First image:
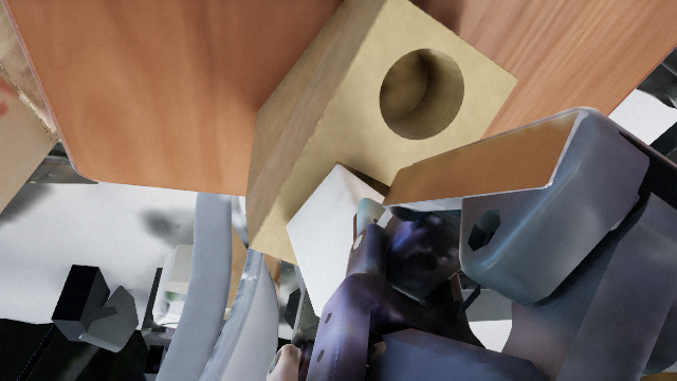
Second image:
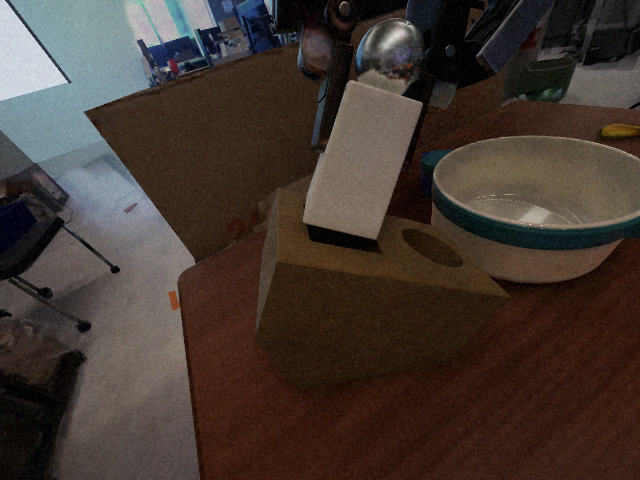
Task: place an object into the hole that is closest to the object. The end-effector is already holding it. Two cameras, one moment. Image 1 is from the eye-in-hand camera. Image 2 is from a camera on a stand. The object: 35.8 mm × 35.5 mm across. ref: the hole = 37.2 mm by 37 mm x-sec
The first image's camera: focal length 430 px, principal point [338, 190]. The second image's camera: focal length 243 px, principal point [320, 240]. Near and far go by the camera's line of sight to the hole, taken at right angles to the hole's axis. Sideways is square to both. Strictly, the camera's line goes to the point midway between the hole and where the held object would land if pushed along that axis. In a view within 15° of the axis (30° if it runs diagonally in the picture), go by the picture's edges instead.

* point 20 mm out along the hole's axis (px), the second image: [355, 191]
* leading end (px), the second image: [337, 216]
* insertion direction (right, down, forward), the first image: [-0.23, -0.39, 0.89]
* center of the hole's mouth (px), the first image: [350, 213]
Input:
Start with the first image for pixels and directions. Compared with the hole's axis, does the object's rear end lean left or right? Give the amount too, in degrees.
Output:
left, 3 degrees
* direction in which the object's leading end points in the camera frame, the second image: [-0.26, 0.84, 0.48]
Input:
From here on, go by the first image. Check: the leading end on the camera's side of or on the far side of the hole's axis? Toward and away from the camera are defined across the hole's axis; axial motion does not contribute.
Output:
camera's side
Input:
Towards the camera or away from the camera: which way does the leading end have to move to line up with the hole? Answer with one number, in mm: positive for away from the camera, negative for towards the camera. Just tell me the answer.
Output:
2.7
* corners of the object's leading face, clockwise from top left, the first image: [337, 162], [399, 207], [347, 265], [283, 226]
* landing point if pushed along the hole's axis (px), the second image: [335, 222]
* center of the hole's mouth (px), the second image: [340, 226]
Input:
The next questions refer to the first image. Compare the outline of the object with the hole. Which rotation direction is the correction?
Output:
Counterclockwise
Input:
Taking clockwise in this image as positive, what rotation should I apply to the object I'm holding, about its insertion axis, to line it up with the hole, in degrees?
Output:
-9°
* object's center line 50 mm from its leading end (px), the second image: [372, 111]
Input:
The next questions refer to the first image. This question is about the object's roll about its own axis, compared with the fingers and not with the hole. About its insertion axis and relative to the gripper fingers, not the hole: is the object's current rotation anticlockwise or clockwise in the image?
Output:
clockwise
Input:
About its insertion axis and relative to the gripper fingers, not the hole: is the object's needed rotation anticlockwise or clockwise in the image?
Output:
anticlockwise
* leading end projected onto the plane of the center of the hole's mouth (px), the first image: [340, 213]
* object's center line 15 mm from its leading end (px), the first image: [349, 234]
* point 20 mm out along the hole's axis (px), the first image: [363, 235]
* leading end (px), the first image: [342, 216]
